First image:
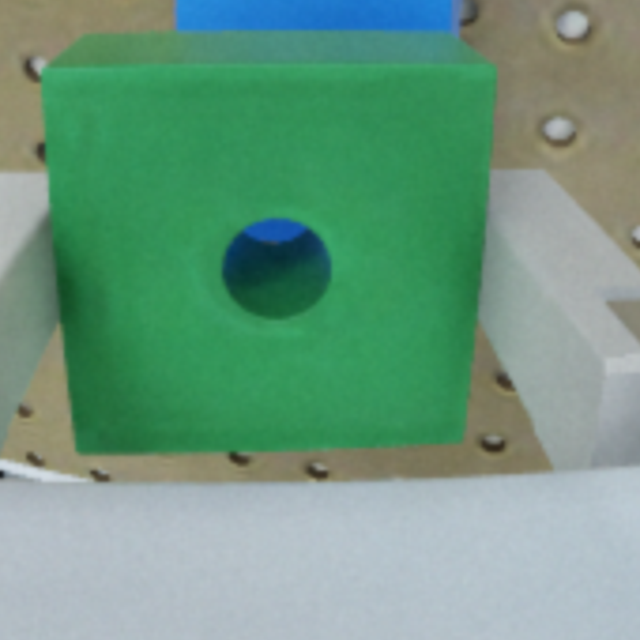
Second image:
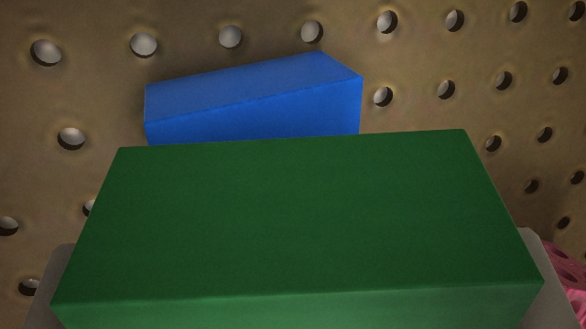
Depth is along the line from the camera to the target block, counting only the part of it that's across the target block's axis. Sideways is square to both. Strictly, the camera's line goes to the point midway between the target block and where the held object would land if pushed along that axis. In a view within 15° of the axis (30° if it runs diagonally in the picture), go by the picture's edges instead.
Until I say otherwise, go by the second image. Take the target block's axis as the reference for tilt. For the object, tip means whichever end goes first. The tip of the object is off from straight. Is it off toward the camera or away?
toward
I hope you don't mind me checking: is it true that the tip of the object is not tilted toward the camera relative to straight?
No
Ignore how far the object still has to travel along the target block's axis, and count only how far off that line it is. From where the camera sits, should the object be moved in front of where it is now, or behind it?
behind
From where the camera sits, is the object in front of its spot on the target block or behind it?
in front
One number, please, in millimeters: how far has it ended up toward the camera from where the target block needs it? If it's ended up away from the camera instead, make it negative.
+4.5 mm
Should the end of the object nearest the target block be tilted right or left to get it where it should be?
left
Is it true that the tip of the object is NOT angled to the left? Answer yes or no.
yes
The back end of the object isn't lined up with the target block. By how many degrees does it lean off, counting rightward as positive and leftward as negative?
-19°
